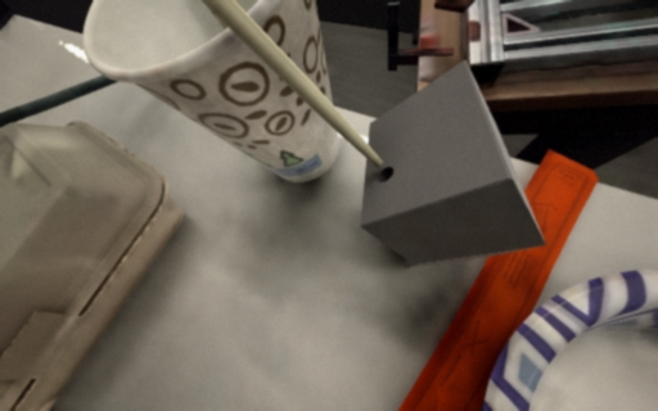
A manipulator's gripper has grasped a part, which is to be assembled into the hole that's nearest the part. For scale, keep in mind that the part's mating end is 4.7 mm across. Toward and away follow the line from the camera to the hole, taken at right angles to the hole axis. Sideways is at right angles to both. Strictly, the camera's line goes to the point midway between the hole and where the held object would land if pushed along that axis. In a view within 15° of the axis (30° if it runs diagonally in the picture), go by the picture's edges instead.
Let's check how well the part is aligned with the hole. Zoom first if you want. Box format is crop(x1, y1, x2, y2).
crop(300, 90, 430, 220)
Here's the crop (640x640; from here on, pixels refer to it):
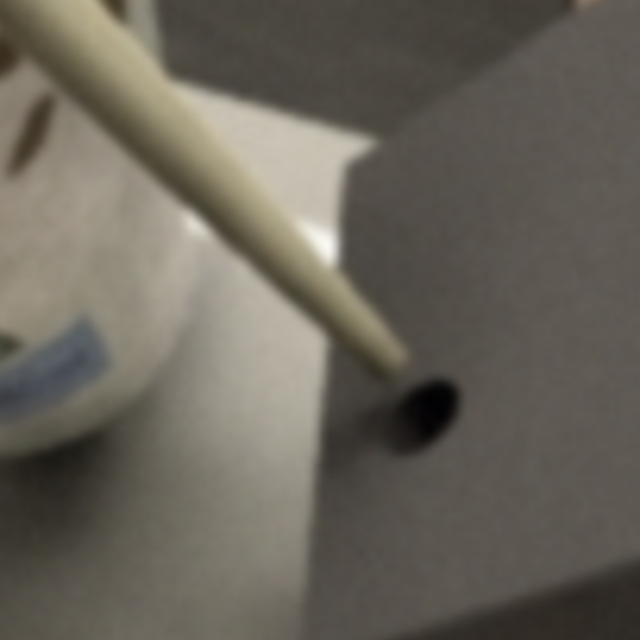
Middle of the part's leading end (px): (392, 367)
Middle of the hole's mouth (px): (419, 417)
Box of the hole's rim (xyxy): [381, 379, 459, 456]
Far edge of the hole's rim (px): (401, 398)
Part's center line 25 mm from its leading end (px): (160, 127)
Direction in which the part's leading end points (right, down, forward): [0.70, 0.50, 0.52]
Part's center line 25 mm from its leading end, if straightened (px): (158, 130)
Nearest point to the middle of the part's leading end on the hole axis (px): (402, 400)
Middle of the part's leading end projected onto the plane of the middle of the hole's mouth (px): (409, 384)
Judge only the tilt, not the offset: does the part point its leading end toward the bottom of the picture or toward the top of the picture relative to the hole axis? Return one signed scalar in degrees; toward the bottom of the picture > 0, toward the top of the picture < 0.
+1
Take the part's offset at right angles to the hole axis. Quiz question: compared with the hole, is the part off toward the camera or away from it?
Away from it
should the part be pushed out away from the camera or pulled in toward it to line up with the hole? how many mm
pulled in toward the camera, 3.8 mm
